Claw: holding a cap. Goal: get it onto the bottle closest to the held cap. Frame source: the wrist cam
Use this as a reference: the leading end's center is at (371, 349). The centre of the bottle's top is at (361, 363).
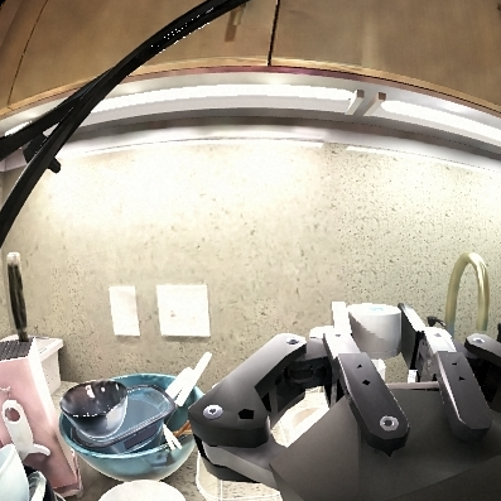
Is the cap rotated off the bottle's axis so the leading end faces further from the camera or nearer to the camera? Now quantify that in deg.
2° nearer
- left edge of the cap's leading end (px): (341, 347)
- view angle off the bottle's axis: 66°
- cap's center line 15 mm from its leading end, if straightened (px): (373, 323)
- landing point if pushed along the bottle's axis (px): (370, 363)
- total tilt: 2°
